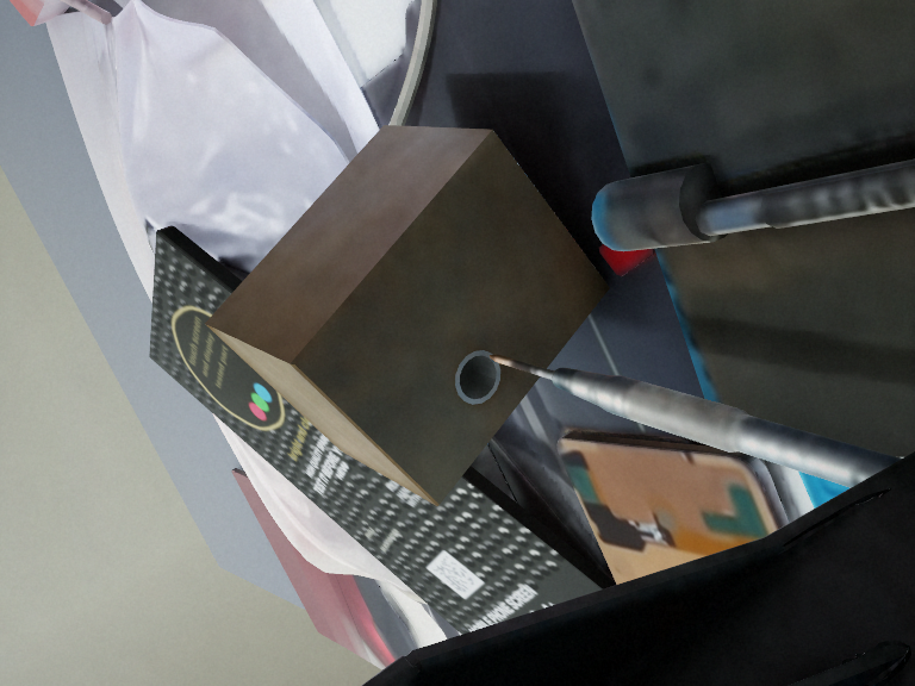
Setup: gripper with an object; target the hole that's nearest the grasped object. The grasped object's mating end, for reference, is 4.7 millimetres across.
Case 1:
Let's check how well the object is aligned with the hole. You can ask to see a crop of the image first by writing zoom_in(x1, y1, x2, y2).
zoom_in(410, 290, 580, 460)
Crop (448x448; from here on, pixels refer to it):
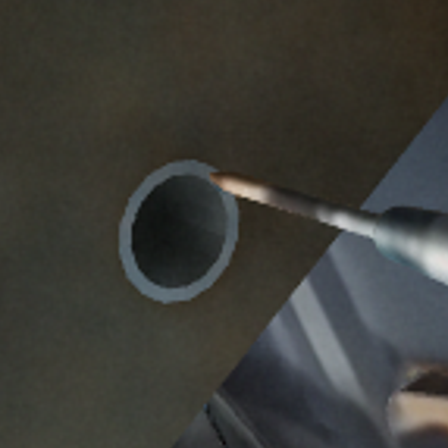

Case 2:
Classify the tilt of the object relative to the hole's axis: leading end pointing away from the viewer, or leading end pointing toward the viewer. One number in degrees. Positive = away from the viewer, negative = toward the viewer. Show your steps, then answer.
If it were straight, the object would be seen about 37° from end-on
It's seen about 34° from end-on
Its rear end leans 37 - 34 = 3° toward the viewer, so its leading end points away from the viewer
Final answer: 3
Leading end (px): [211, 175]
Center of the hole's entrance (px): [179, 231]
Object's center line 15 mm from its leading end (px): [318, 208]
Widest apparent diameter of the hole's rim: 118 px
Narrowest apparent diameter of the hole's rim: 93 px
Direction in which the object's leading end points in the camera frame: [-0.52, -0.15, 0.84]
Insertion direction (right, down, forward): [-0.55, -0.19, 0.81]
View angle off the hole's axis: 37°
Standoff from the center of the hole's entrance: 2.0 mm
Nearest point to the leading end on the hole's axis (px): [194, 236]
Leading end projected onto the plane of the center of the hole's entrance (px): [196, 170]
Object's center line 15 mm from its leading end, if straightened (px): [324, 214]
